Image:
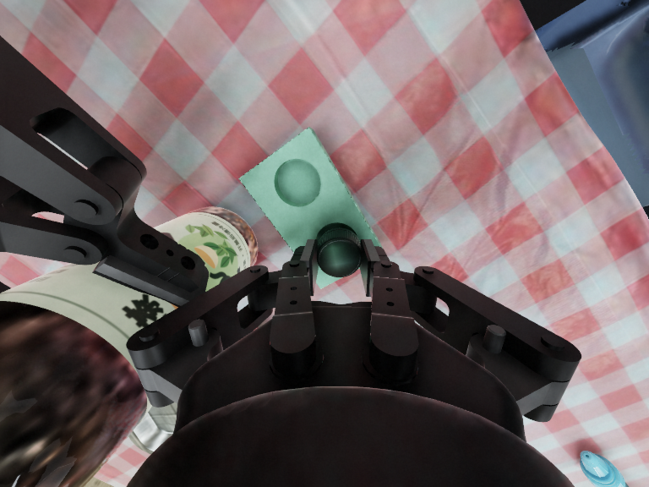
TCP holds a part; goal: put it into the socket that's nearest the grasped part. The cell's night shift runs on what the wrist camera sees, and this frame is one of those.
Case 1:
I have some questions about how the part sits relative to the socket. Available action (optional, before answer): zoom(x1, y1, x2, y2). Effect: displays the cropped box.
zoom(290, 200, 390, 300)
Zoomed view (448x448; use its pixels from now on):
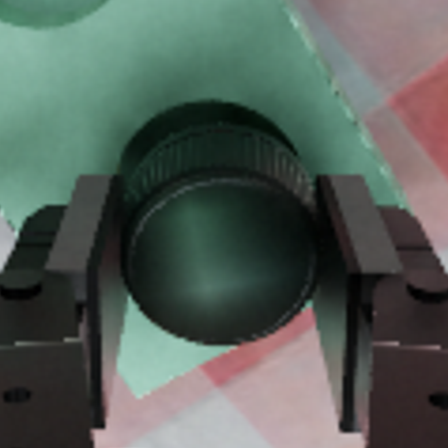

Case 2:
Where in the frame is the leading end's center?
(219, 210)

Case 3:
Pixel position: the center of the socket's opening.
(209, 192)

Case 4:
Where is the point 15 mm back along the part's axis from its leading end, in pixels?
(220, 257)

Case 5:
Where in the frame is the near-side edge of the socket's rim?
(208, 99)

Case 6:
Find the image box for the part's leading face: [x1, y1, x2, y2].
[126, 122, 314, 292]

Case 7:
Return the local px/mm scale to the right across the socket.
6.3

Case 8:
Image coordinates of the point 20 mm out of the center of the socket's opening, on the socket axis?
(208, 245)

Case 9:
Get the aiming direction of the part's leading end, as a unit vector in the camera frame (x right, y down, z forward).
[0.05, -0.43, 0.90]

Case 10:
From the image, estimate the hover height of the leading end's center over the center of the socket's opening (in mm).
3 mm

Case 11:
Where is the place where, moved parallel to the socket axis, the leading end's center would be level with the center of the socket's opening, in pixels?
(219, 203)

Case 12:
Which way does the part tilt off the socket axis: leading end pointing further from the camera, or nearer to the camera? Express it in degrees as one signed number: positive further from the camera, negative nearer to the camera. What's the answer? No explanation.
-3

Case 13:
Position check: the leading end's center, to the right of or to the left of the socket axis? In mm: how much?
right, 2 mm

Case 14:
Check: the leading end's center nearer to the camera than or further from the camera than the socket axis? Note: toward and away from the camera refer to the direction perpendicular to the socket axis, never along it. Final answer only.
further

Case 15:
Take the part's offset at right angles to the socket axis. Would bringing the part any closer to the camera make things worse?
No

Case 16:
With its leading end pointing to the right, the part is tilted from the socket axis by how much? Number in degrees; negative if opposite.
0
